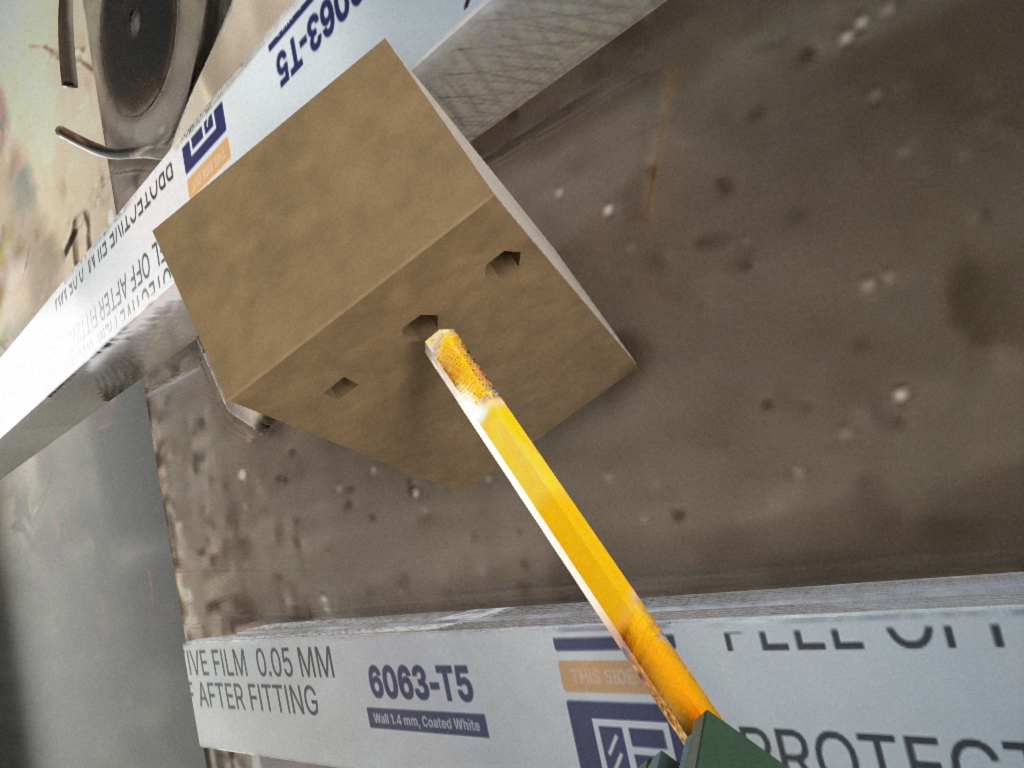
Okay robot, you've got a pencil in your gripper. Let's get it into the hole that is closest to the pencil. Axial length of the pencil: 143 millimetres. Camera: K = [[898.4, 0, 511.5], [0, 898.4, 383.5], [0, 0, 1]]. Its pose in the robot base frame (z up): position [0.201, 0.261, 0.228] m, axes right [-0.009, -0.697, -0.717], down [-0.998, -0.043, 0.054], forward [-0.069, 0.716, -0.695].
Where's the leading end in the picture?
x=439, y=340
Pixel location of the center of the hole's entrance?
x=420, y=328
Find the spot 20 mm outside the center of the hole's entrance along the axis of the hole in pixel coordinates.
x=460, y=396
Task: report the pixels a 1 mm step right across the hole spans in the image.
4.5
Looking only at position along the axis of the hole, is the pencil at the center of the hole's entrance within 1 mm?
no
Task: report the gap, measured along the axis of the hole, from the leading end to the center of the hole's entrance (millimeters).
7.1 mm
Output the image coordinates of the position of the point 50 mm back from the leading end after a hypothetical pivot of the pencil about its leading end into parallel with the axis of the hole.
x=553, y=531
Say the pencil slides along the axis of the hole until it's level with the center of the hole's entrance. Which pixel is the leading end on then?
x=425, y=317
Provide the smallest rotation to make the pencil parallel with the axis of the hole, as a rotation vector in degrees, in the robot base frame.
[-1, 1, -2]
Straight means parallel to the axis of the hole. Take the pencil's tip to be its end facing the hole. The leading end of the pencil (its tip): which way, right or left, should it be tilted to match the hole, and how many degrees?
Right, 3°
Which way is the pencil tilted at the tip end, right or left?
Left
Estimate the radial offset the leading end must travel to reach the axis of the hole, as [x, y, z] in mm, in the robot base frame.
[-2.5, 2.8, -0.8]
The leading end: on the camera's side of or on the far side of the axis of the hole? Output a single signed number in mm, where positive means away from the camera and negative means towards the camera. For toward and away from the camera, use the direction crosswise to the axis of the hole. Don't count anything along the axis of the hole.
-3.1
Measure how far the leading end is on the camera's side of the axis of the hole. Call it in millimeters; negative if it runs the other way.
3.1
